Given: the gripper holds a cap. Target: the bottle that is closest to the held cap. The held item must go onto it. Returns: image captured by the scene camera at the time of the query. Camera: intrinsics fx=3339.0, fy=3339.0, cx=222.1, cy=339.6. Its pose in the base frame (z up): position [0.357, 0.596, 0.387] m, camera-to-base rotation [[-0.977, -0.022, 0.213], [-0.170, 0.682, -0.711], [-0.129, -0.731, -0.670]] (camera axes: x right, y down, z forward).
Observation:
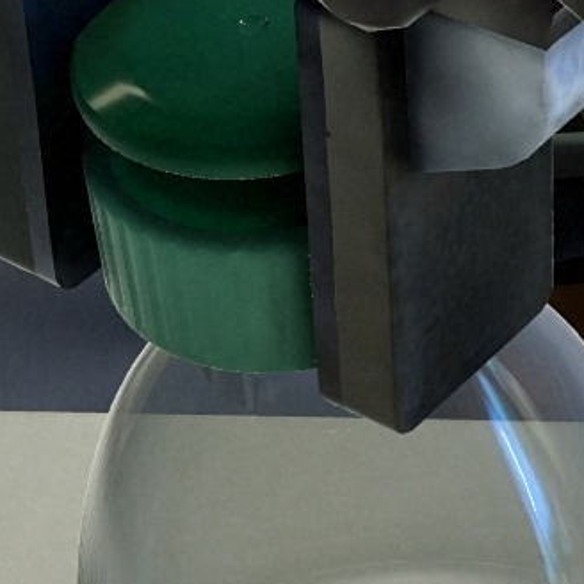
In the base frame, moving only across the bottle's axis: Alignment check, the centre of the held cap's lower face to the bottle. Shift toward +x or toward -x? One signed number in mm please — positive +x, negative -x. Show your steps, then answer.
Move to the right ≈ 2.4 mm, along [-0.97, -0.25, 0.00]
Move away from the viewer ≈ 5.8 mm, along [0.25, -0.97, 0.00]
x: 2.4 × -0.97 + 5.8 × 0.25 = -0.9 mm
Final answer: -0.9
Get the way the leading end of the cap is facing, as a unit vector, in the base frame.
[-0.01, -0.01, -1.00]
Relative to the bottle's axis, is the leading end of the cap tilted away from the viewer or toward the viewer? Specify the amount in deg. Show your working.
If it were straight, the cap would be seen about 49° from end-on
It's seen about 49° from end-on
Its upper end leans 49 - 49 = 0°
Final answer: 0°
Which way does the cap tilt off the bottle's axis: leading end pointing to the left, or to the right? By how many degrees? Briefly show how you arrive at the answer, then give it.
Leading end at [289, 245]
20 mm back along its center line: [257, 46]
If it were straight, that would be at [258, 45]
The difference has a component of 2.0 px to the left
At about 13.33 px/mm, that's 2.0 / 13.33 = 0.2 mm
Its upper end leans asin(0.2 / 20) = 1° that way, so its leading end points to the right
Final answer: right, 1°
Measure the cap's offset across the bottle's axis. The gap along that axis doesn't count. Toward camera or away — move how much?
5.8 mm away from the camera.
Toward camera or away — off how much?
5.8 mm toward the camera.
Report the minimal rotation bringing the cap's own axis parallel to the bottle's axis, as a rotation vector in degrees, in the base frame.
[0, 0, 0]
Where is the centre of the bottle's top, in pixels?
[332, 325]
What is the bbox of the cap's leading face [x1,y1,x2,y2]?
[104, 124, 476, 375]
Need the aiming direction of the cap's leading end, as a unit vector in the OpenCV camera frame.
[0.14, 0.73, 0.67]
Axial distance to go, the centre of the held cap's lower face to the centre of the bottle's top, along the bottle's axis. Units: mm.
14.5 mm
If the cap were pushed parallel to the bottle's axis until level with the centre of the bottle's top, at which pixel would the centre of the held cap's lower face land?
[310, 377]
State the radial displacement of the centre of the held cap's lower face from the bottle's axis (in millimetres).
6.3 mm
